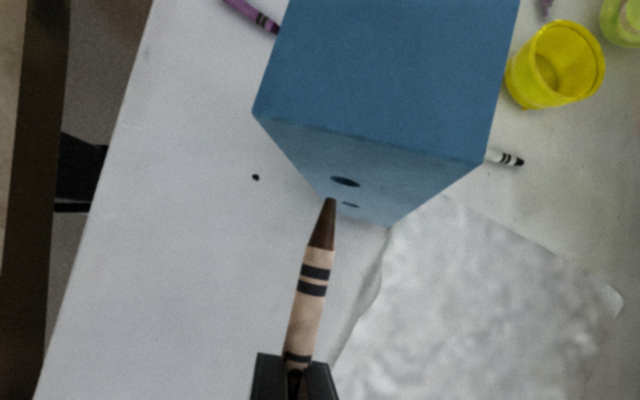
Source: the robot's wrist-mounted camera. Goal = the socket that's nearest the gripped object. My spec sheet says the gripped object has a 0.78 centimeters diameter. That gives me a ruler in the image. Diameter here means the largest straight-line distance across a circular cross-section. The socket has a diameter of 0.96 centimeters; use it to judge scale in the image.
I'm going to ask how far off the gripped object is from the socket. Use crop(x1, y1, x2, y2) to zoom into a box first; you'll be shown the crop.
crop(240, 120, 470, 350)
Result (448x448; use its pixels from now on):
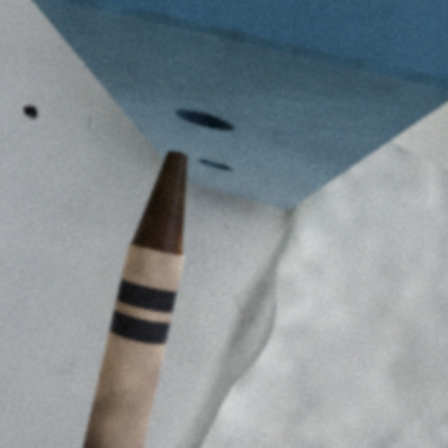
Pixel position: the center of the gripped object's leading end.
[178, 152]
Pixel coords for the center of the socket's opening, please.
[204, 120]
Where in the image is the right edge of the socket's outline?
[234, 129]
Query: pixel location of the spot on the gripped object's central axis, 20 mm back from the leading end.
[146, 296]
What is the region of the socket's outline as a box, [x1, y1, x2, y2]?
[174, 109, 234, 130]
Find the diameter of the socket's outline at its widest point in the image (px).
62
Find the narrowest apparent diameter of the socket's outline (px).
13
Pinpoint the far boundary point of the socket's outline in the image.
[202, 126]
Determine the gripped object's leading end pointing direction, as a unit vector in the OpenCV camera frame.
[0.22, -0.97, 0.13]
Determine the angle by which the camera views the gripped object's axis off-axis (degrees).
82
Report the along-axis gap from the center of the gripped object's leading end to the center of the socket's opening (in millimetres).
7
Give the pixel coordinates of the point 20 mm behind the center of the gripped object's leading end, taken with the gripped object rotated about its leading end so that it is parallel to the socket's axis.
[136, 293]
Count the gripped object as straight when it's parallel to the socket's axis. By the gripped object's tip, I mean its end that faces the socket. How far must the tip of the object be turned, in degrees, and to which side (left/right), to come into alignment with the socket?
4 degrees, right
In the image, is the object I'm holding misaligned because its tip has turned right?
No
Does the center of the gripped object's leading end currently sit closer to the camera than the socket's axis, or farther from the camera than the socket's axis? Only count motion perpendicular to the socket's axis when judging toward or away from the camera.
Closer
